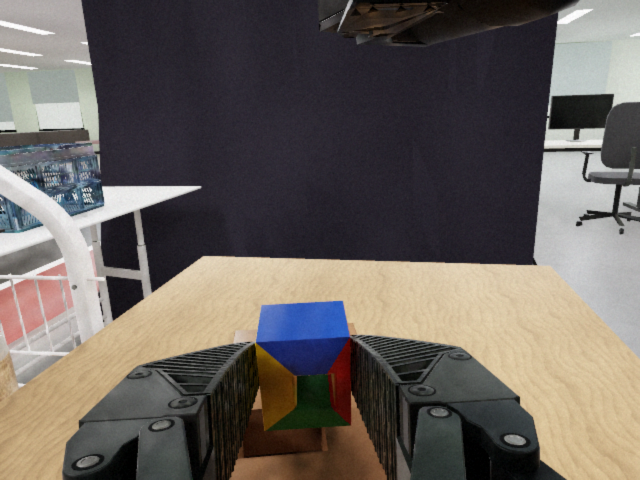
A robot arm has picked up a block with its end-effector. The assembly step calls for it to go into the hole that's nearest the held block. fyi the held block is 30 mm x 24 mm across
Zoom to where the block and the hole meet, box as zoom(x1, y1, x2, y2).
zoom(160, 190, 450, 480)
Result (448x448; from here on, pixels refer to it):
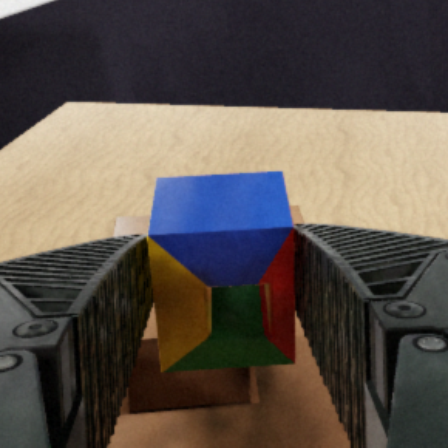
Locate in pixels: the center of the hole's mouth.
(187, 369)
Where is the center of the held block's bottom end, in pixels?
(227, 331)
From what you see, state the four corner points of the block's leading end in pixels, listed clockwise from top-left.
(167, 302), (285, 295), (296, 364), (161, 373)
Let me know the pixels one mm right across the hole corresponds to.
4.2
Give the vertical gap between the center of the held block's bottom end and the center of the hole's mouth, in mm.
9
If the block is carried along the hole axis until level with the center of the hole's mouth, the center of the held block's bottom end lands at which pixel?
(229, 362)
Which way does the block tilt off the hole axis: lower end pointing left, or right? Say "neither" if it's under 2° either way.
neither
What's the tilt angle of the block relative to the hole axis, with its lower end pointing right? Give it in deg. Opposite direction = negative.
+1
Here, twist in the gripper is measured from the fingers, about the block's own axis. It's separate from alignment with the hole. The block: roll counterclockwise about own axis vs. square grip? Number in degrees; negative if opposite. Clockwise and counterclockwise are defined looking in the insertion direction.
0
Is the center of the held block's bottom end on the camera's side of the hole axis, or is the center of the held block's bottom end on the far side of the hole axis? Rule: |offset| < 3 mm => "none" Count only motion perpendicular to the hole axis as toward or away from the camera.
none
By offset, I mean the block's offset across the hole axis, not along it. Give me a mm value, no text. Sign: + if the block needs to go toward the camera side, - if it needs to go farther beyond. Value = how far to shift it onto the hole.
1
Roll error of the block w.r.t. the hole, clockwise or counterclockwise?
Clockwise
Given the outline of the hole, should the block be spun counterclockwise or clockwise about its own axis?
Counterclockwise
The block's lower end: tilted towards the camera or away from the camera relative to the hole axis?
Away
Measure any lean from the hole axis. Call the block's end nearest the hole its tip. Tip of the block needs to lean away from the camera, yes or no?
No
